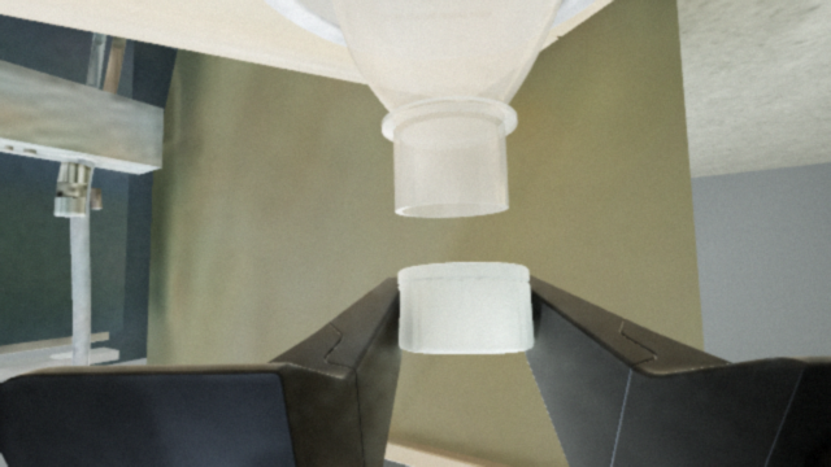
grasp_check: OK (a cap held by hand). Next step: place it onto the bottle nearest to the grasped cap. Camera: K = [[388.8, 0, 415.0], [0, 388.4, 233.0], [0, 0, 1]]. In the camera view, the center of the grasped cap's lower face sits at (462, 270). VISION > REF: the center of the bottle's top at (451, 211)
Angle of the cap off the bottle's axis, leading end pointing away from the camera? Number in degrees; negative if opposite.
8
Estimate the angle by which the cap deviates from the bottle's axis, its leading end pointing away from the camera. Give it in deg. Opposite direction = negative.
8
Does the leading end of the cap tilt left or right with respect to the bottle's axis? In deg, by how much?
0 degrees
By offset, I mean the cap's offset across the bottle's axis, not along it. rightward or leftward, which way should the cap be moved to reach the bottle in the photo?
leftward
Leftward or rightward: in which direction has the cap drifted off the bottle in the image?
Rightward
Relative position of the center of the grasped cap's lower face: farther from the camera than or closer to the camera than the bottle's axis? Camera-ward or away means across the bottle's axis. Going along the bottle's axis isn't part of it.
Farther
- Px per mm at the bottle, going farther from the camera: 0.6
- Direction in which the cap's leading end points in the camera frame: [-0.01, -0.98, 0.21]
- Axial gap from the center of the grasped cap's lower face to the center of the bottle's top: 13.4 mm
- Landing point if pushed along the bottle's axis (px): (460, 218)
